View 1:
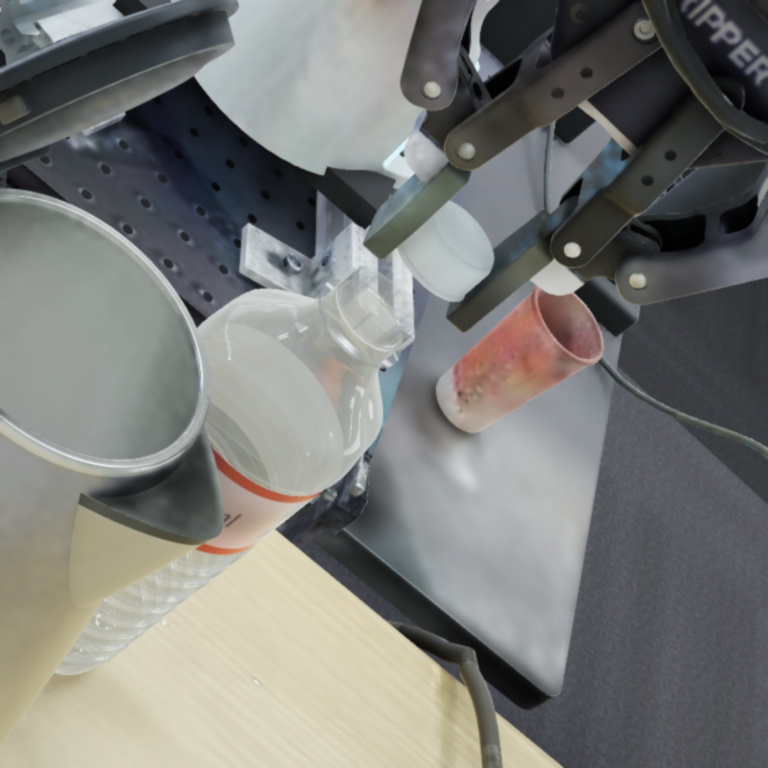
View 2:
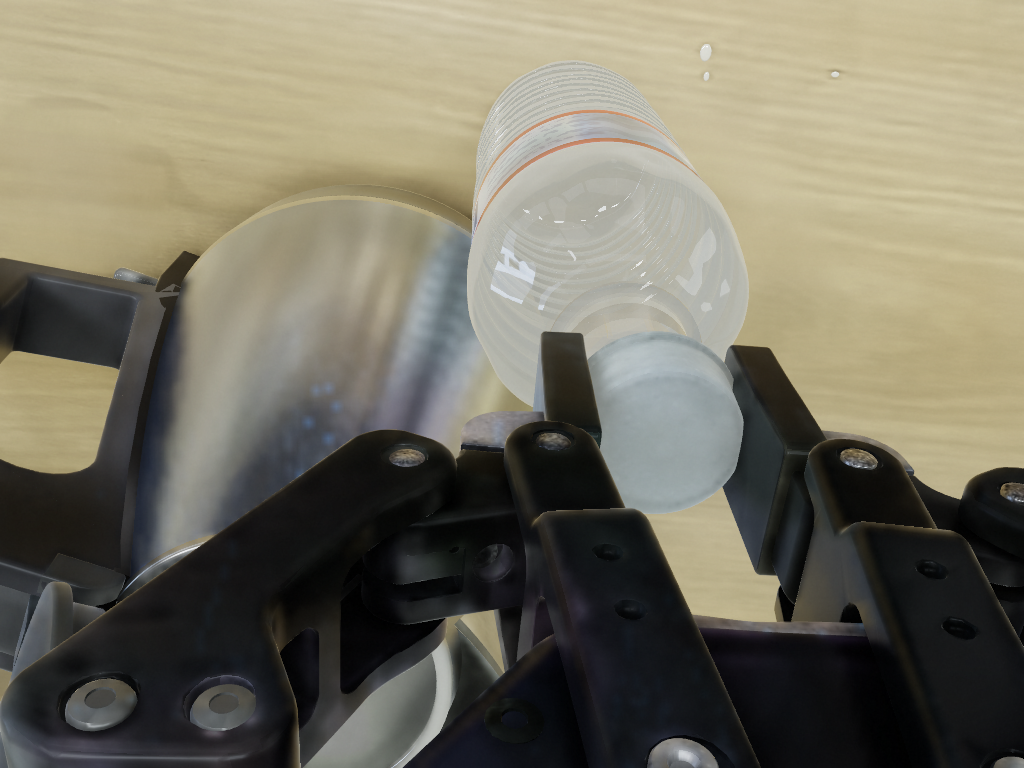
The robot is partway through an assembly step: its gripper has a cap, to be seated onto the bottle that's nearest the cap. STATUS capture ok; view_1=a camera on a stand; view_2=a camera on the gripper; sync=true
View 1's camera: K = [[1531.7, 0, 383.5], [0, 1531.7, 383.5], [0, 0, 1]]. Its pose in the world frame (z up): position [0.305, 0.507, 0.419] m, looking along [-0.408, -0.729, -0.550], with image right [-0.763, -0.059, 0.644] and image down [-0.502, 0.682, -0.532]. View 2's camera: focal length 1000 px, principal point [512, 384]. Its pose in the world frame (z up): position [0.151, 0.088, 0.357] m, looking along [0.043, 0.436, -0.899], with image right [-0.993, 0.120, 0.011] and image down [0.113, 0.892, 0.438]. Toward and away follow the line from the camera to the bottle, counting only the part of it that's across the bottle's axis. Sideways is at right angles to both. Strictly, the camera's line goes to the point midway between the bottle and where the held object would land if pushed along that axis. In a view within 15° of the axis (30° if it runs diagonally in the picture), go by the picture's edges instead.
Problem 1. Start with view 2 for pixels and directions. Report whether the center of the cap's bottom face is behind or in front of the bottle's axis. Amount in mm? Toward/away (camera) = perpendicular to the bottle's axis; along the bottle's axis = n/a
3.1 mm in front
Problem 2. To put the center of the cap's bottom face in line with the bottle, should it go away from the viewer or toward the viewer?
away
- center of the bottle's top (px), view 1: [386, 301]
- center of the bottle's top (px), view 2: [630, 381]
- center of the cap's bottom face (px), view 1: [432, 259]
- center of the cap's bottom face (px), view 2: [650, 410]
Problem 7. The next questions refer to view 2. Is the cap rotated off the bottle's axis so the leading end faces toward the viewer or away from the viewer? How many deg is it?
0°
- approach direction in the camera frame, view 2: [-0.01, -0.44, 0.90]
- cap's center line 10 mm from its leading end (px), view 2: [659, 439]
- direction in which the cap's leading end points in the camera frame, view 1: [-0.65, 0.52, 0.55]
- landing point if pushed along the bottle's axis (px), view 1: [390, 296]
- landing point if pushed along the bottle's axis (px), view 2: [637, 364]
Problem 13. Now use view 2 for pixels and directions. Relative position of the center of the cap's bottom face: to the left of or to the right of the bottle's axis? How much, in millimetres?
2.0 mm right
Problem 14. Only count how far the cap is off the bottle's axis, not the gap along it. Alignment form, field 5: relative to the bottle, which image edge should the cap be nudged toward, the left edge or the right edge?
Left edge
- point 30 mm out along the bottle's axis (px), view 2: [652, 464]
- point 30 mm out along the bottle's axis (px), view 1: [456, 240]
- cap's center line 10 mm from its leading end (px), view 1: [456, 239]
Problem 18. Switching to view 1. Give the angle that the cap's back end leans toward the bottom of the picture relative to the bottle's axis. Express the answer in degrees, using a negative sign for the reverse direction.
1
